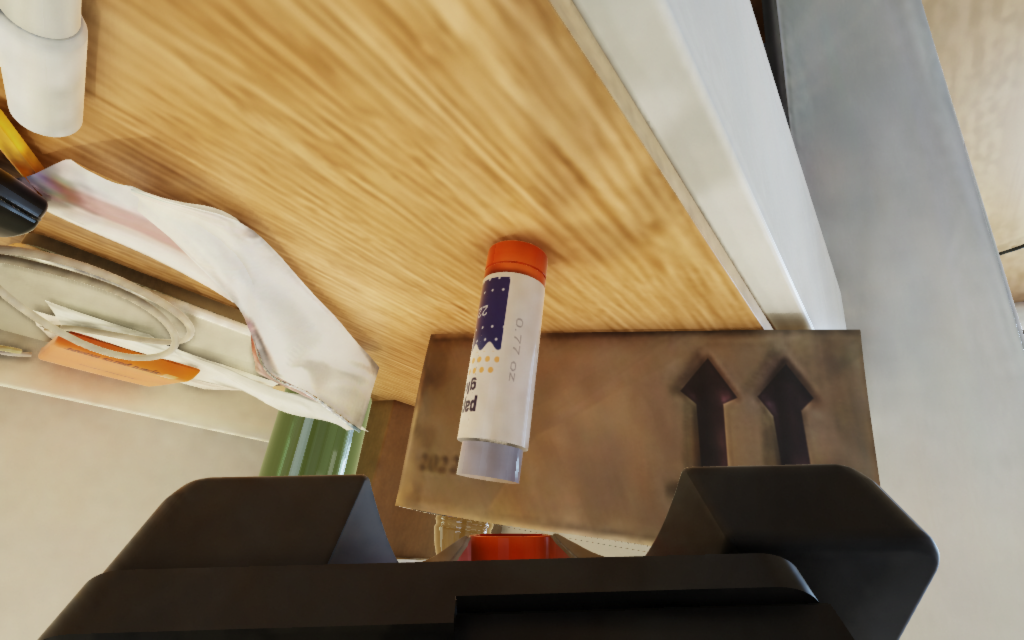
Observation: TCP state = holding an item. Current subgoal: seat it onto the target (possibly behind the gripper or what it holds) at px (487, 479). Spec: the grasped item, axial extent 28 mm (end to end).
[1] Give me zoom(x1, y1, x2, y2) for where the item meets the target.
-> zoom(410, 430, 620, 640)
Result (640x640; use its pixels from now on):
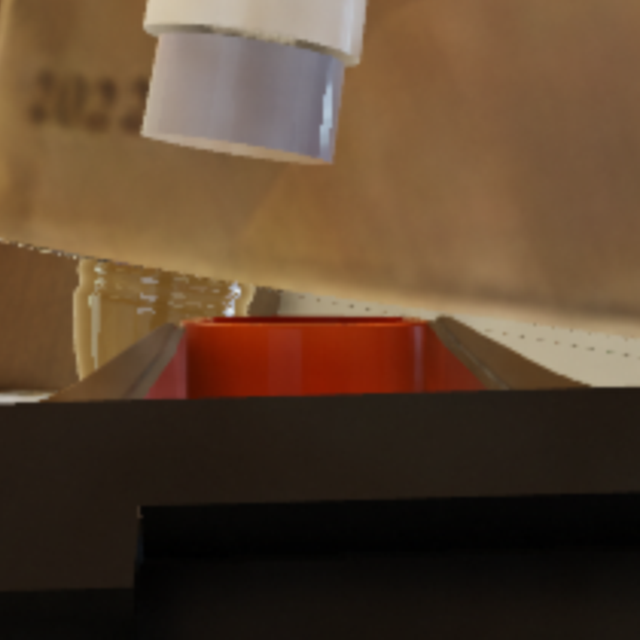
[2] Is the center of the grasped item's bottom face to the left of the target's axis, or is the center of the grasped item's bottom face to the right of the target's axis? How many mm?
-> Right, 10 mm
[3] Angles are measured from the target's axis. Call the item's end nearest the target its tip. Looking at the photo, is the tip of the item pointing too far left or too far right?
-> It's pointing too far left.
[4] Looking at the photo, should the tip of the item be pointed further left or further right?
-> It should be pointed further right.
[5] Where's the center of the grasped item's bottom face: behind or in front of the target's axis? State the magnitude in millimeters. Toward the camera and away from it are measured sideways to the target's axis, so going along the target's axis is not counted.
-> Can't tell exactly from this view: probably between 8 mm in front and 14 mm behind. A closer look or another angle would help.
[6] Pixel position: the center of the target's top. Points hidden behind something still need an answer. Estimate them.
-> [236, 149]
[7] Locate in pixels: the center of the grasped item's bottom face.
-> [306, 319]
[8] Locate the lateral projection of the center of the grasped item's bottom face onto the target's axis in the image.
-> [212, 304]
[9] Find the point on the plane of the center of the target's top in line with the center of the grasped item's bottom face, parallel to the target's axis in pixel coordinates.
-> [327, 161]
